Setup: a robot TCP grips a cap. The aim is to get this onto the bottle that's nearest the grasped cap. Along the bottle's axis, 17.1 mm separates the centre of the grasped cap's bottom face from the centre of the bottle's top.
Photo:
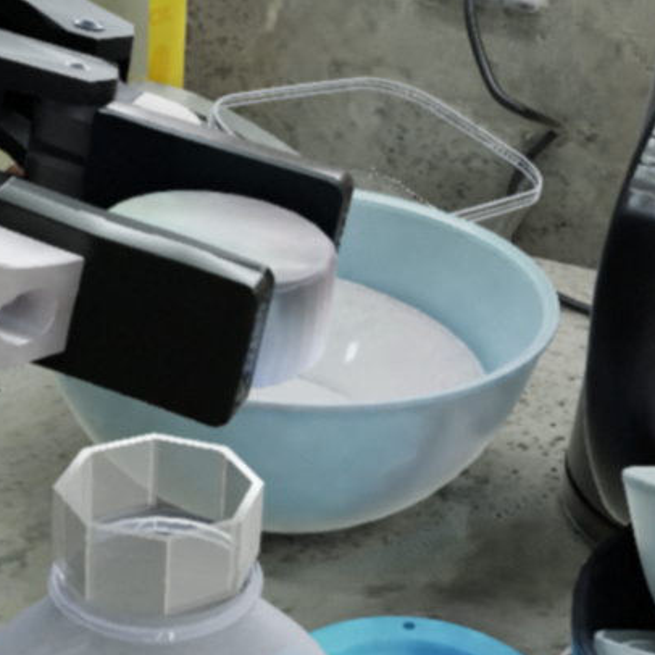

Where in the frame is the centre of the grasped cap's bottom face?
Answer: (206, 333)

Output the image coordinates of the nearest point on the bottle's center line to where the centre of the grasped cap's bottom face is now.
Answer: (164, 375)

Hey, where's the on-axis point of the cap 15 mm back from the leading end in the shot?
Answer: (216, 237)

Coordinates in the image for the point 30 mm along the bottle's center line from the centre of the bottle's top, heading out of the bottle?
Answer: (168, 288)

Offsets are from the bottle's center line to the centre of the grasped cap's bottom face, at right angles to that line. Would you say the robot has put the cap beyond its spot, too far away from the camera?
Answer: Yes

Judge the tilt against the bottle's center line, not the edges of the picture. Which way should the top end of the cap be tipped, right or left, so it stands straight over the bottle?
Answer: It should be tipped left.

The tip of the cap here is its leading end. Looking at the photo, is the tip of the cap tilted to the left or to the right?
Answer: To the left.

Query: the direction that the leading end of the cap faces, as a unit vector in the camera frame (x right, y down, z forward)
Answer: [-0.18, 0.87, 0.46]

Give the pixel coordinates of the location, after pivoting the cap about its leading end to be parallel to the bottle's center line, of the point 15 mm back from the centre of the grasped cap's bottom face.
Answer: (211, 235)

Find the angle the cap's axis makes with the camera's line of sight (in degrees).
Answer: 63°

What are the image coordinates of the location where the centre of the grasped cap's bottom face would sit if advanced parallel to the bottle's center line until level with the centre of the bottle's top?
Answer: (201, 437)

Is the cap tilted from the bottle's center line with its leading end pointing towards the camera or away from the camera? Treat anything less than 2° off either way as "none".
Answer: none
